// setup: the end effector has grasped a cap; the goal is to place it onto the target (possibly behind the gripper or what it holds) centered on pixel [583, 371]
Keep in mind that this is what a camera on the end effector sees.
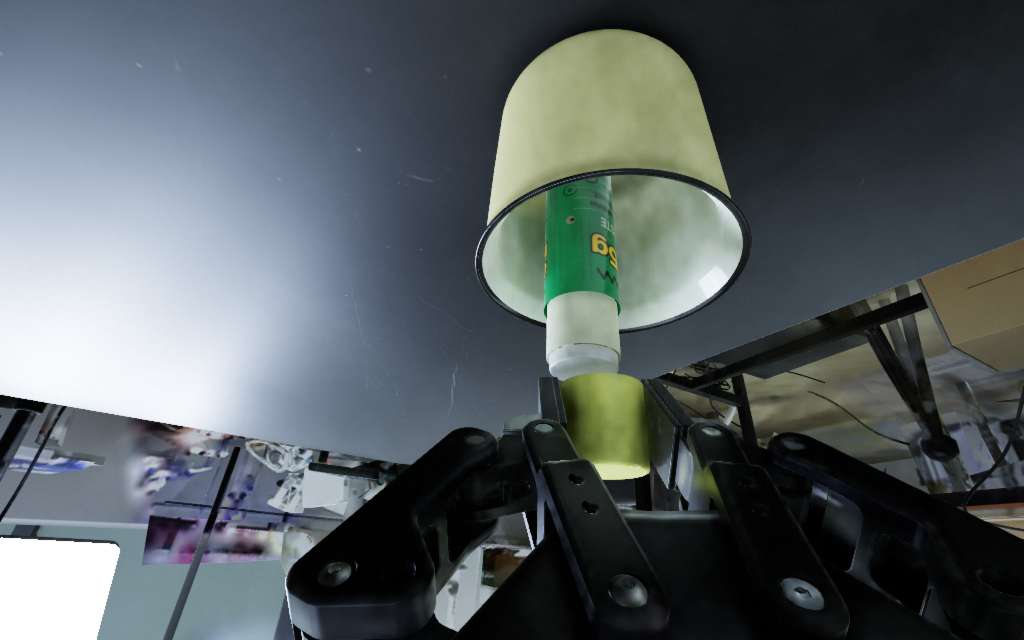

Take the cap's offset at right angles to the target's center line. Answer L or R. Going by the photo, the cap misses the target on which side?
R
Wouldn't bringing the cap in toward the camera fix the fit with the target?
Yes
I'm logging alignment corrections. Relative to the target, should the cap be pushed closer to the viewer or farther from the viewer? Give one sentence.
It should be pushed closer to the viewer.
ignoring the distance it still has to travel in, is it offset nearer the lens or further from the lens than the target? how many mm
further from the lens, 5.1 mm
